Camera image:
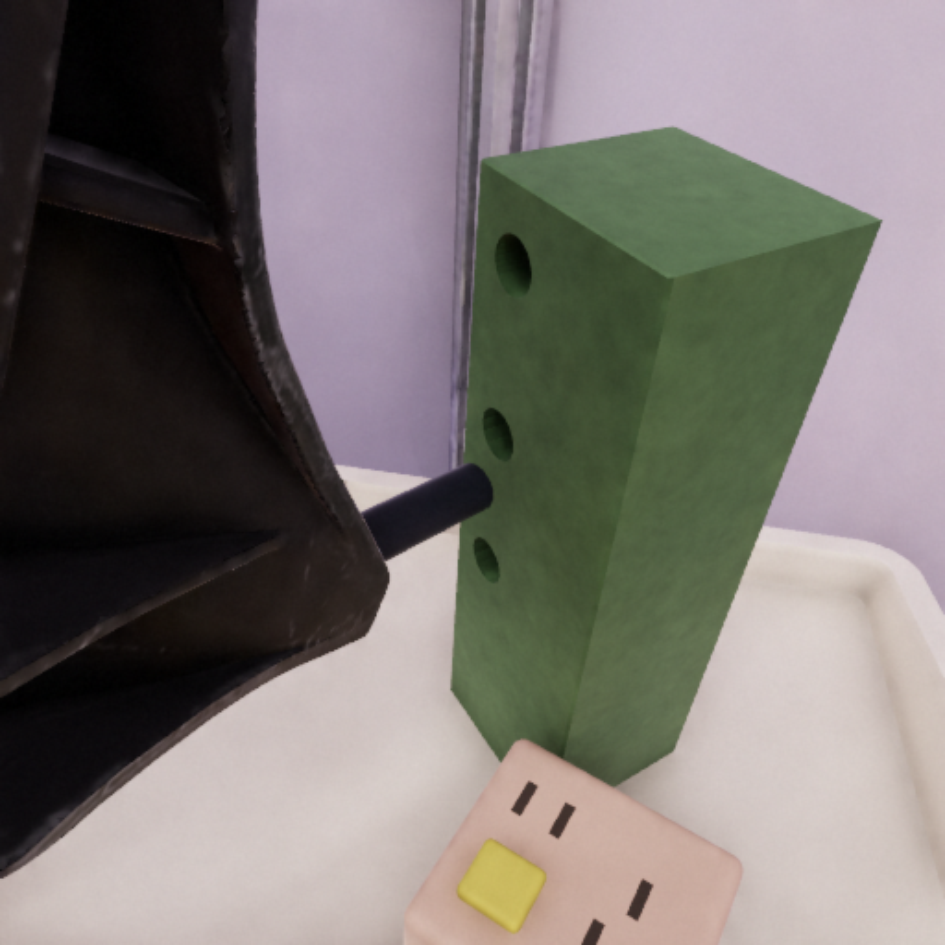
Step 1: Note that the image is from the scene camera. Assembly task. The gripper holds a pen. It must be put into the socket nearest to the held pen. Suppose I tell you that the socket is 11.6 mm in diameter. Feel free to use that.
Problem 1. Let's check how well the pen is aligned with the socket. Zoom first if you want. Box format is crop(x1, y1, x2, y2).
crop(320, 270, 660, 610)
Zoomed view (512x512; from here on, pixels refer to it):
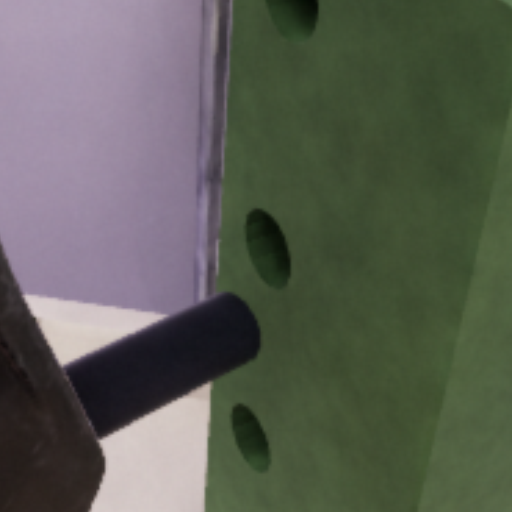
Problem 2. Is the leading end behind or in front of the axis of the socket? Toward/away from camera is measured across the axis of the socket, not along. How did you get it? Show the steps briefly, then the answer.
Leading end at (233, 327), socket at (267, 249)
Gap along the axis ≈ 10.5 mm
Pushed straight in, it lands at (300, 302)
Its miss has a component of 13.6 px toward the viewer
Scale that way ≈ 3.48 px/mm
Offset = 13.6 / 3.48 = 3.9 mm
Final answer: in front
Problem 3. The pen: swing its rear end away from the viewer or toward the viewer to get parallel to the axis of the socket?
away
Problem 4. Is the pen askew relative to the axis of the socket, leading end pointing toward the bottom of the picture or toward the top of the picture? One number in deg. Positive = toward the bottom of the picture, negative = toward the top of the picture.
-4
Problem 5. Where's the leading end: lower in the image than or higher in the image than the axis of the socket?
lower
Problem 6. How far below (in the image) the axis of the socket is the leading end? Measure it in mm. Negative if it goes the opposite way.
8.3
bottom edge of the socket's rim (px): (281, 289)
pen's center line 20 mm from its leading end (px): (116, 385)
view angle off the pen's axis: 52 deg
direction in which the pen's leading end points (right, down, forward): [0.71, -0.34, 0.62]
